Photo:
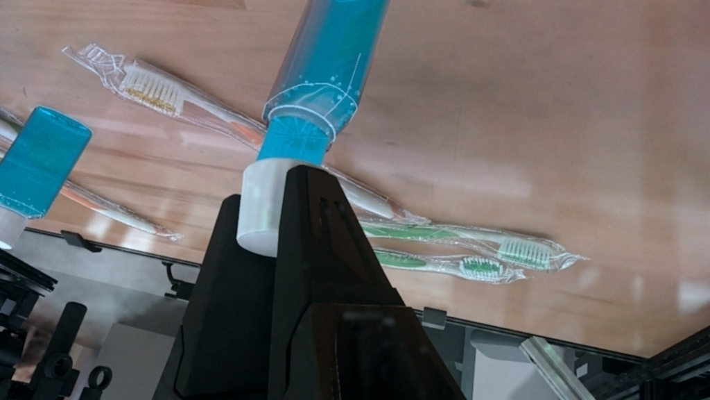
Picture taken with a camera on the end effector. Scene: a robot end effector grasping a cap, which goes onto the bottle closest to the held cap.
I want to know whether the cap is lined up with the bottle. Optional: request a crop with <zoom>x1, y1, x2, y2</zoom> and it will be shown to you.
<zoom>190, 90, 360, 260</zoom>
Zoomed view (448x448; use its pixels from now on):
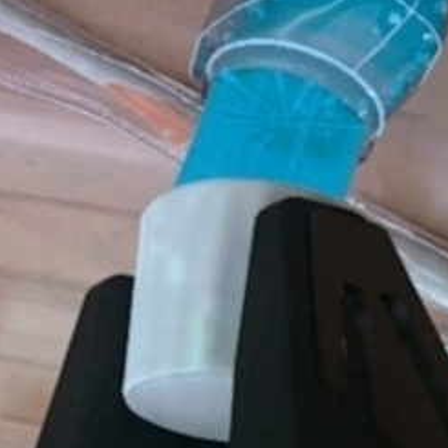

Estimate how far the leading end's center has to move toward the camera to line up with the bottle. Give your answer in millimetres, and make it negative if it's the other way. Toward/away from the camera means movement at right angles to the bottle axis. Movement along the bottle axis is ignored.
-9.5

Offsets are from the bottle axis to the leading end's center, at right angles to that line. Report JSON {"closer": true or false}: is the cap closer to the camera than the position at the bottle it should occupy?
{"closer": true}

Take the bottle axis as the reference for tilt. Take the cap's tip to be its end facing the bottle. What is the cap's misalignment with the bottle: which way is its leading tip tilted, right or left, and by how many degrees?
Left, 12.3 degrees

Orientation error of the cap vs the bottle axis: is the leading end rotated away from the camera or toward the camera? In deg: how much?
toward, 1.1 degrees

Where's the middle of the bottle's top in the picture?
(250,224)

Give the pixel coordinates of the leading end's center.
(261,232)

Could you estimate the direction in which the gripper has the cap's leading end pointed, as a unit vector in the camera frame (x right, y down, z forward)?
[0.04, -0.92, 0.38]

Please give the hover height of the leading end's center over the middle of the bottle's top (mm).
5.2 mm

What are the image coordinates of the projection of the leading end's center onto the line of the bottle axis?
(235,266)

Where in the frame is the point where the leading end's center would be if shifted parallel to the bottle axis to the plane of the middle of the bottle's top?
(277,188)
